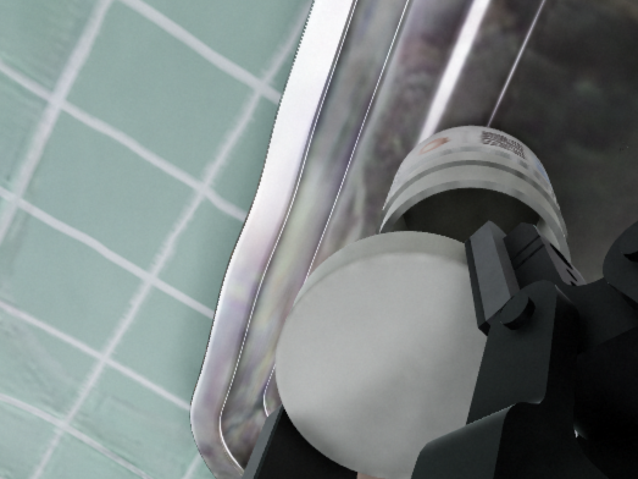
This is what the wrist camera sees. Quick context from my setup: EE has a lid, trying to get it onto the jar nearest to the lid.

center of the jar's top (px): [470, 274]
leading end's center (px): [408, 343]
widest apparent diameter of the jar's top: 199 px
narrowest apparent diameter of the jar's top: 176 px
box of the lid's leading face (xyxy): [288, 230, 527, 443]
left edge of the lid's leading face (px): [287, 335]
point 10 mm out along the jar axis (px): [470, 297]
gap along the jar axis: 8.9 mm
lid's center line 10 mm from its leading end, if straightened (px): [403, 372]
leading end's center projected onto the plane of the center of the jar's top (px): [412, 320]
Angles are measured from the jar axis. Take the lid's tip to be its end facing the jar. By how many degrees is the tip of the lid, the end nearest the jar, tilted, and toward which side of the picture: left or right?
4° to the left
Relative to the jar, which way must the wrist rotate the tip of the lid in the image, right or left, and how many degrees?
Right, 4 degrees
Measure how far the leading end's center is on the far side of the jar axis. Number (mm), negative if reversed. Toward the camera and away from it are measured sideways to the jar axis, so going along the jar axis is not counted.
+13.8
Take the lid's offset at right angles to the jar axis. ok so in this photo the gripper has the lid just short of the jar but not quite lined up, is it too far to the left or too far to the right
too far to the left
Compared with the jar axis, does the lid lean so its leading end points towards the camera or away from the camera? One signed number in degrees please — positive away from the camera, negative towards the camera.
+4
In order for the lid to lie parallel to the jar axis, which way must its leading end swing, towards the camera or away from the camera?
towards
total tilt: 5 deg
